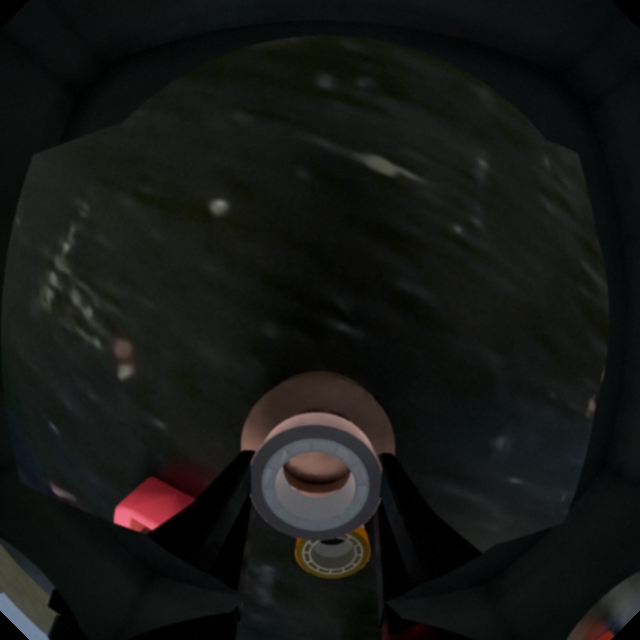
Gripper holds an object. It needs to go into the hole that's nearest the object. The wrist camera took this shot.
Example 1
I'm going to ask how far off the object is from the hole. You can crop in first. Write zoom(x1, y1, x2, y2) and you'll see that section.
zoom(200, 330, 410, 540)
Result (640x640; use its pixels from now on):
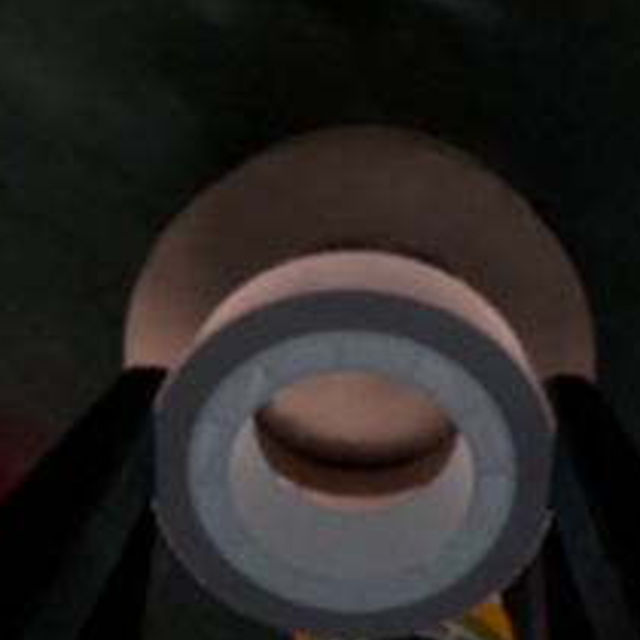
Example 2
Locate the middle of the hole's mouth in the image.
(357, 374)
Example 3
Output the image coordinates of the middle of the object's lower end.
(356, 421)
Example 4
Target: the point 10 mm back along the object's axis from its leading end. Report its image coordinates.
(353, 454)
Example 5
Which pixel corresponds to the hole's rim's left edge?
(215, 358)
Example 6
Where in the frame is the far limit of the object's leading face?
(341, 568)
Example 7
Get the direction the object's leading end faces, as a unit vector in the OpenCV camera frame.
[0.02, 0.11, 0.99]
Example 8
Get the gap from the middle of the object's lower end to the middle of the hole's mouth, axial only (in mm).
34.4
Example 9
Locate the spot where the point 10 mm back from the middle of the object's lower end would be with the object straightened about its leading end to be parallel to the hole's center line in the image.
(353, 454)
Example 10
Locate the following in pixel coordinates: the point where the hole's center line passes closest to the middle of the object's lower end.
(348, 464)
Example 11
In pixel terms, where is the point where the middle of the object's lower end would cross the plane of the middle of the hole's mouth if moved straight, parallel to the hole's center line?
(363, 339)
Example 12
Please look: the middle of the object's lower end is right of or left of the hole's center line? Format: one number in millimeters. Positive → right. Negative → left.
0.5
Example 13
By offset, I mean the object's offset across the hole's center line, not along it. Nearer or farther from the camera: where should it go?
farther
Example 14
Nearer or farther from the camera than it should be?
nearer
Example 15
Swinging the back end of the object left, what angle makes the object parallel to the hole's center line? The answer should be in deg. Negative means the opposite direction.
0
